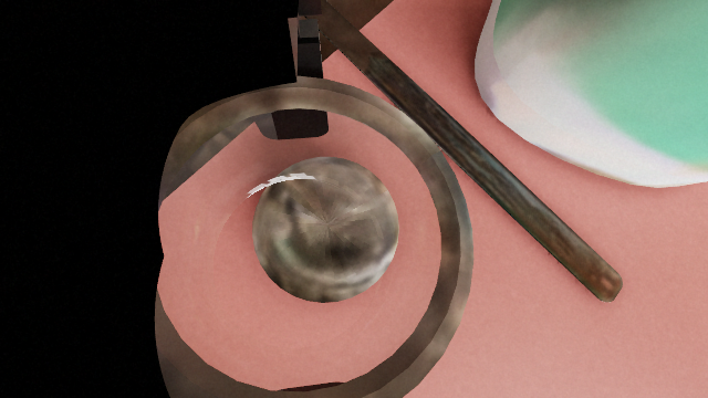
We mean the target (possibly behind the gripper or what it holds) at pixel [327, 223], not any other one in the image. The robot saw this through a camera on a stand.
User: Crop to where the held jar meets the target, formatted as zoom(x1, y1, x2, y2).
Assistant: zoom(190, 108, 480, 398)
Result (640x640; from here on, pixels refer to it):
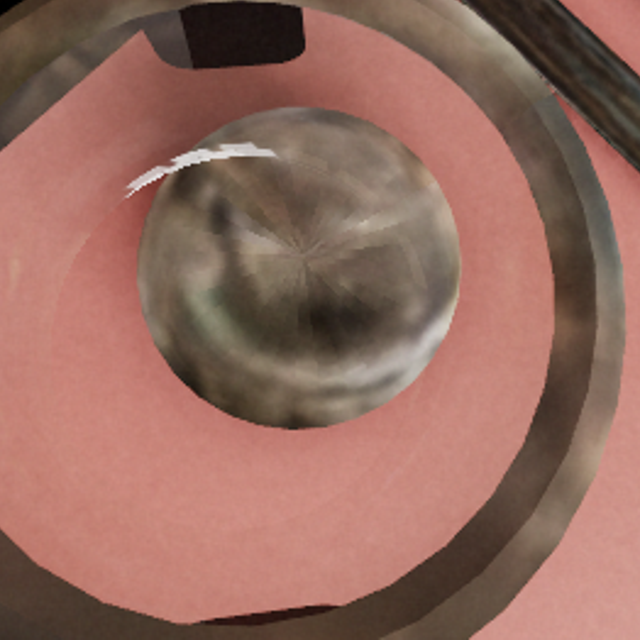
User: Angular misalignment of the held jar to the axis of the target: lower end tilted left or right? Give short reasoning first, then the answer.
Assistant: Lower end at [250, 324]
50 mm back along its center line: [271, 272]
If it were straight, that would be at [197, 330]
The difference has a component of 69.3 px right
At about 9.88 px/mm, that's 69.3 / 9.88 = 7.0 mm
Its rear end leans asin(7.0 / 50) = 8° that way, so its lower end points left
Answer: Left
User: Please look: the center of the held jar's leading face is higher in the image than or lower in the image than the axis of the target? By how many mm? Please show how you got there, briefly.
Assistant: Lower end at [250, 324], target at [303, 254]
Gap along the axis ≈ 7.1 mm
Pushed straight on, it lands at [254, 323]
Its miss has a component of 69.3 px down in the image
Scale that way ≈ 4.96 px/mm
Offset = 69.3 / 4.96 = 14.0 mm
Answer: 14.0 mm lower
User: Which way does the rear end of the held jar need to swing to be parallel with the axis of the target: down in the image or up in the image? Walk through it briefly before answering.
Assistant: Lower end at [250, 324]
50 mm back along its center line: [271, 272]
If it were straight, that would be at [197, 330]
The difference has a component of 58.6 px up in the image
At about 9.89 px/mm, that's 58.6 / 9.89 = 5.9 mm
Its rear end leans asin(5.9 / 50) = 7° that way, so its lower end points down in the image
Answer: Down
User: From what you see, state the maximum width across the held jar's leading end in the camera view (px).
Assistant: 400
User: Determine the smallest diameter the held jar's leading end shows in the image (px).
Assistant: 380
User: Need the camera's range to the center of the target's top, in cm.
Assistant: 11.6 cm
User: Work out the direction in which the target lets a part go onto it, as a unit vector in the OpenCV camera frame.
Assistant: [-0.09, 0.20, 0.97]
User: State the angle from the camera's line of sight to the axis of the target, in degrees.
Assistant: 6
